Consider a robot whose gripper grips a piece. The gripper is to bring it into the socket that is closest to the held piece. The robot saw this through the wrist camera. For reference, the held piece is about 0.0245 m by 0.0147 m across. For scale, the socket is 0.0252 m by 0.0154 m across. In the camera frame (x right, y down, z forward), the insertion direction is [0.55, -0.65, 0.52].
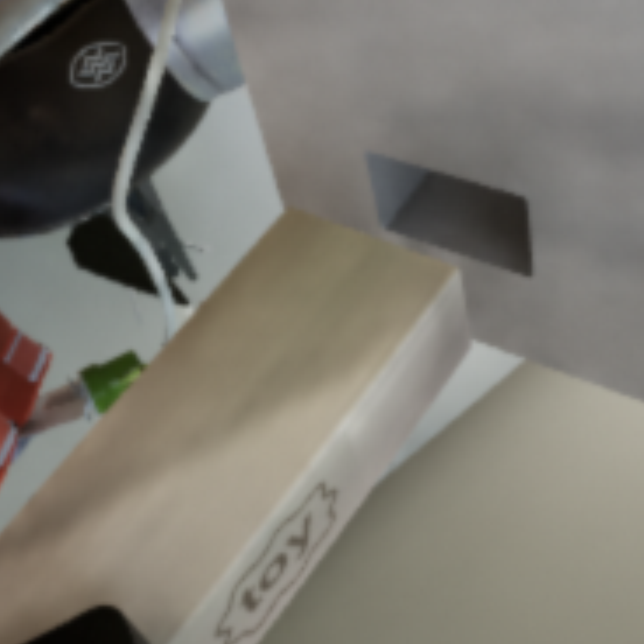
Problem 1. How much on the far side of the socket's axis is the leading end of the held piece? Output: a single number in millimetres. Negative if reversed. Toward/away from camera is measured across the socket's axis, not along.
-9.1
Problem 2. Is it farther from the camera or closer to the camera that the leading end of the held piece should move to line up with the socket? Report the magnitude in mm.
Farther, 9.1 mm
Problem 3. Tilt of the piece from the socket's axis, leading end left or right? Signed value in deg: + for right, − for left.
0
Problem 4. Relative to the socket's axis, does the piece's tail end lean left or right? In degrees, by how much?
0 degrees
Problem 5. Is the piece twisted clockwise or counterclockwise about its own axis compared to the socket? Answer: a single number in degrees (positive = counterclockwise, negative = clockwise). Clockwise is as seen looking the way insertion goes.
0
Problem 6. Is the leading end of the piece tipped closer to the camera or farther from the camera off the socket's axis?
Closer
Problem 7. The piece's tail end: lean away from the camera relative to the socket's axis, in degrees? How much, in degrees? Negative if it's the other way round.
2
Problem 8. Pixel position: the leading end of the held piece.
[381, 274]
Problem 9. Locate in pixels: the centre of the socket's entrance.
[448, 214]
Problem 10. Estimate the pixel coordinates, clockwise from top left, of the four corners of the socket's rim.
[363, 150], [527, 197], [533, 279], [381, 228]
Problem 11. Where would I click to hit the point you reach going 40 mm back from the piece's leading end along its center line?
[175, 532]
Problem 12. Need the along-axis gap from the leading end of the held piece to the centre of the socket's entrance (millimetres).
19.9 mm
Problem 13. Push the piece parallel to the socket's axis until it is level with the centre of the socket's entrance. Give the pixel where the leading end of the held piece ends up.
[460, 172]
